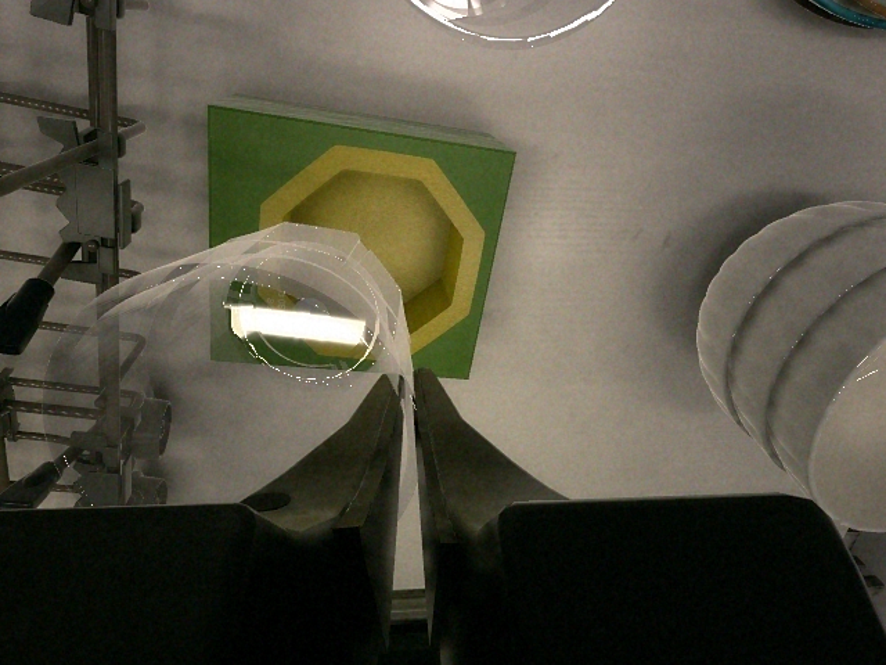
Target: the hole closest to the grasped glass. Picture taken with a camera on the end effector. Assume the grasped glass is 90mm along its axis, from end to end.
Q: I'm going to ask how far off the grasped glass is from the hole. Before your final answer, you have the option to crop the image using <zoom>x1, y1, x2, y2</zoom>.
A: <zoom>120, 110, 590, 580</zoom>
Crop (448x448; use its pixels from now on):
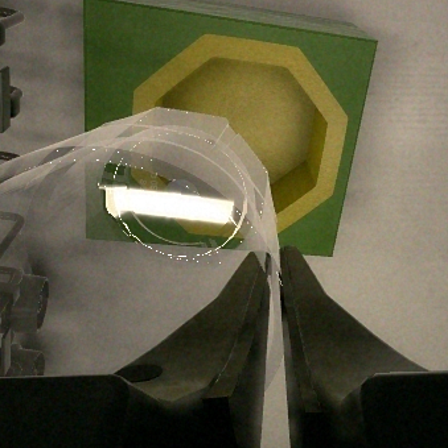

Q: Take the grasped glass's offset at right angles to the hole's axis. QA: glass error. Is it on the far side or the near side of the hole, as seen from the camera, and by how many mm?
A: Far side, 13.5 mm

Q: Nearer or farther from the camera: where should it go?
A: nearer

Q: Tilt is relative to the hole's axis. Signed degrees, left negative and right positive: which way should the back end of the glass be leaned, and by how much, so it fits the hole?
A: +7°

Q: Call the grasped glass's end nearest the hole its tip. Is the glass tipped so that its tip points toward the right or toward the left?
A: Its tip points toward the right.

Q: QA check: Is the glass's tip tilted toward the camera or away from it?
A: The tip is tilted 4° away from the camera.

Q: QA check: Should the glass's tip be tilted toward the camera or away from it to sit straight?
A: The tip should be tilted 4° toward the camera.
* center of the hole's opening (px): [240, 146]
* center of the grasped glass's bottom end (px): [184, 189]
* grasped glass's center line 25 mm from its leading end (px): [170, 214]
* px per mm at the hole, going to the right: 2.5
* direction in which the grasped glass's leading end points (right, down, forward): [-0.01, -0.38, 0.93]
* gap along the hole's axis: 16.6 mm
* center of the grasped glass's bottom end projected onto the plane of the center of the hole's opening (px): [187, 173]
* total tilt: 8 degrees
